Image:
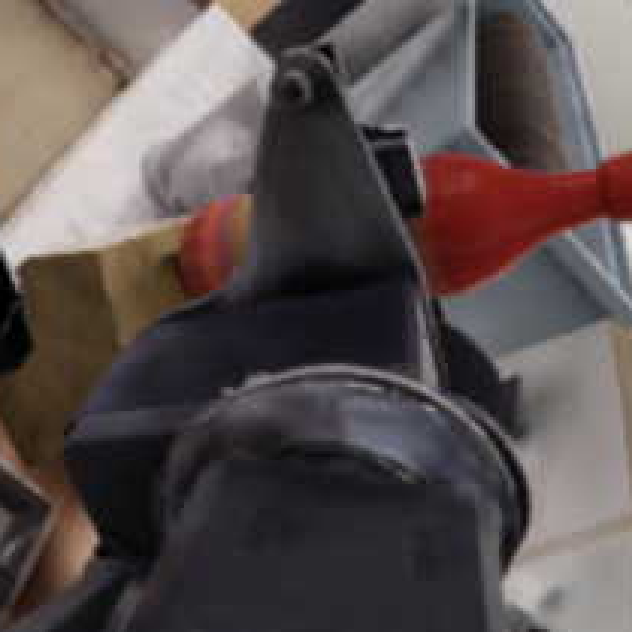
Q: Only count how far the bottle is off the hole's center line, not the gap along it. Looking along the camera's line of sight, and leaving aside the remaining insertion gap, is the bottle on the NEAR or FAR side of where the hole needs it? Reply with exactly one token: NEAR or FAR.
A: NEAR
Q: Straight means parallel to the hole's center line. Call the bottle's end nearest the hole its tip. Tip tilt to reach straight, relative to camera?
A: 5° away from the camera.
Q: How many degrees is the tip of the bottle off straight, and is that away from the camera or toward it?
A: 5°, toward the camera
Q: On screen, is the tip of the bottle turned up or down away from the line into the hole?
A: down
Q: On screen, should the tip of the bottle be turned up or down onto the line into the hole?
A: up
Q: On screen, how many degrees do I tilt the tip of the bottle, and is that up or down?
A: 2°, up
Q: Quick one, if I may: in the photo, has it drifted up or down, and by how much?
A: Up, 11 mm
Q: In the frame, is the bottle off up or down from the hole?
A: up
